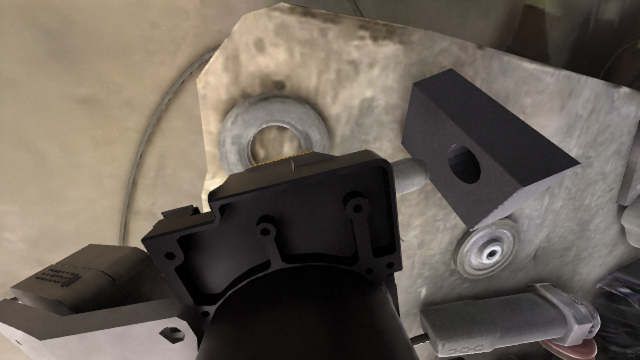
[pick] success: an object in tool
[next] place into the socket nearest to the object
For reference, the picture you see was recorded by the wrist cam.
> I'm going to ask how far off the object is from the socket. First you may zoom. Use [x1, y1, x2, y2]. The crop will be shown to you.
[370, 100, 510, 240]
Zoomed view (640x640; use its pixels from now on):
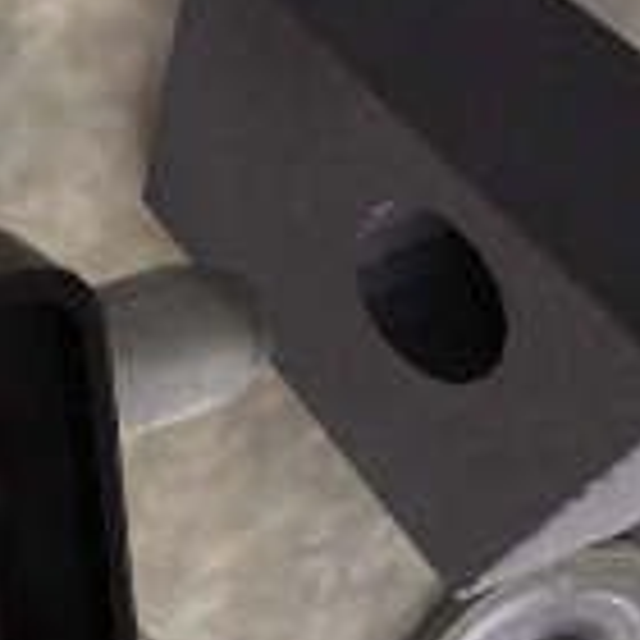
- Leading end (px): x=232, y=321
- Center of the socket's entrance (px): x=423, y=294
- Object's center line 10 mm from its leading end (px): x=175, y=340
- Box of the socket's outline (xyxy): [353, 203, 507, 383]
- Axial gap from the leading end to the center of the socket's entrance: 24.2 mm
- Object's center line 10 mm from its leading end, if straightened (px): x=173, y=345
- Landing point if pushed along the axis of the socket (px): x=371, y=264
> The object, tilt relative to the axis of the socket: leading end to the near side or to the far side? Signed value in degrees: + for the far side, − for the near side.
8
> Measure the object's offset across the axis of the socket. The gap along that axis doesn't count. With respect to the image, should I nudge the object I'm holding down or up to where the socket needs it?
down
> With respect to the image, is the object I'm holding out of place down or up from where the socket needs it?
up
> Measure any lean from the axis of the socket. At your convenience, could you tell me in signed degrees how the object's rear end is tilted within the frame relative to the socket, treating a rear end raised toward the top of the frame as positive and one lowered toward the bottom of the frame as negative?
+4°
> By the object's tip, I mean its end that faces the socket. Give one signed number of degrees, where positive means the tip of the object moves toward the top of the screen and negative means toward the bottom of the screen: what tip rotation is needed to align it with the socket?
4
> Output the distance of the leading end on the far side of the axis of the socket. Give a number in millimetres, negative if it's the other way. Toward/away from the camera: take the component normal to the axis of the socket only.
7.7
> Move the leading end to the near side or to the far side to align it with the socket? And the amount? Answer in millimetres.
7.7 mm to the near side
